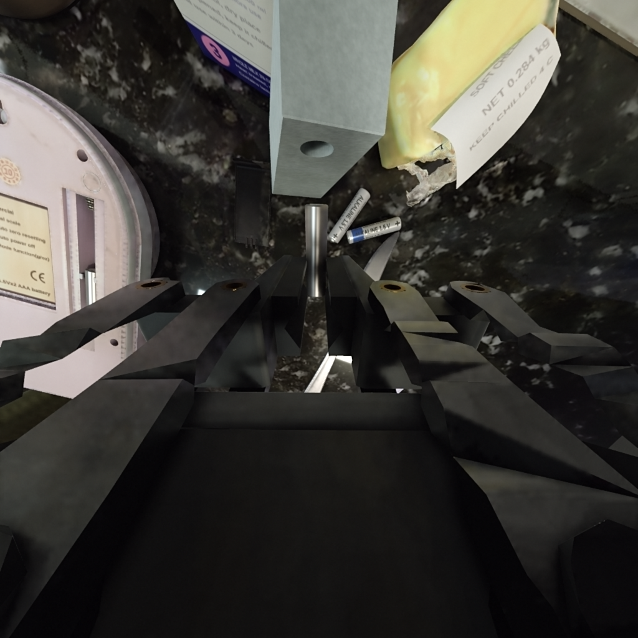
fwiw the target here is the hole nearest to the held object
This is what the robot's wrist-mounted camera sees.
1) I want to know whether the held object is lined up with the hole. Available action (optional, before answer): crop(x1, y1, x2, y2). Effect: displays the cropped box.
crop(200, 40, 460, 300)
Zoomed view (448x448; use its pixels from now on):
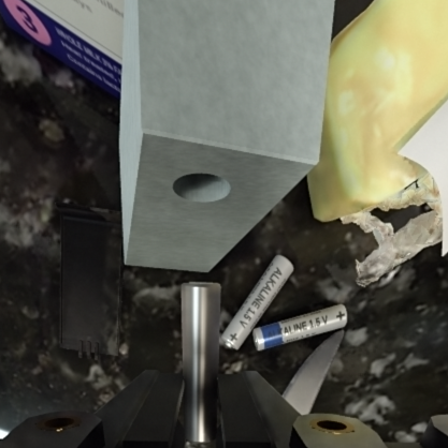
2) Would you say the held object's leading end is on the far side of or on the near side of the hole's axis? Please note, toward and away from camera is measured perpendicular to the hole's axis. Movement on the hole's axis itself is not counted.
Near side
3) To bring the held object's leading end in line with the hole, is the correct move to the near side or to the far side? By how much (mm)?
6.7 mm to the far side
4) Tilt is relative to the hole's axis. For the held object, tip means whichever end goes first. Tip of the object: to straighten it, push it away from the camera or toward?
Away
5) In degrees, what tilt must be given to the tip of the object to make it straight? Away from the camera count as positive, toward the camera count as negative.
+12°
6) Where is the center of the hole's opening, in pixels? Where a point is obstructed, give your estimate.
(201, 188)
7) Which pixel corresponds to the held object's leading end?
(201, 282)
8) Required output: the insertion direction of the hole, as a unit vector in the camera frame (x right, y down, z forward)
[0.02, -0.95, -0.30]
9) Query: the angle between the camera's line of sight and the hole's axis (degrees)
68
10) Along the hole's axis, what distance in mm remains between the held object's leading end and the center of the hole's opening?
22.9 mm
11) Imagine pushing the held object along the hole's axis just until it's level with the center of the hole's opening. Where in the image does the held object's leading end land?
(202, 174)
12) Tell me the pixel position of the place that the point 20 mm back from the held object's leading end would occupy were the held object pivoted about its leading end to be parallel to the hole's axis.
(199, 363)
